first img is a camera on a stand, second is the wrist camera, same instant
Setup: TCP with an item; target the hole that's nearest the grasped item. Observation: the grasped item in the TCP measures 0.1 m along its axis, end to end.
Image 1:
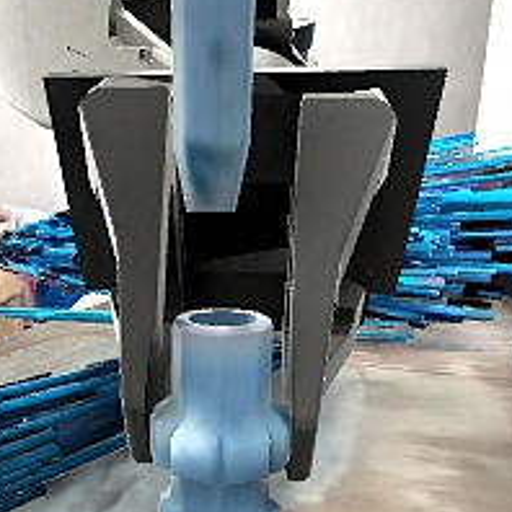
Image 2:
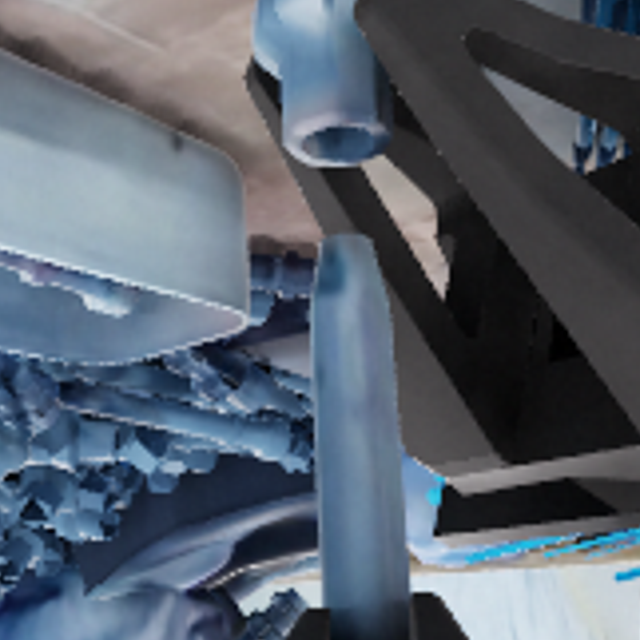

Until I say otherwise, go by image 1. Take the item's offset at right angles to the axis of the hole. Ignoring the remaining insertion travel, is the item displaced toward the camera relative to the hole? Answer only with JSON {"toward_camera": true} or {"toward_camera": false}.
{"toward_camera": true}

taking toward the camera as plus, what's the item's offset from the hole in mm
+2 mm

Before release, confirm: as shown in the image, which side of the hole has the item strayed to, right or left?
Left

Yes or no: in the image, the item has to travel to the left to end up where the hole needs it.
No
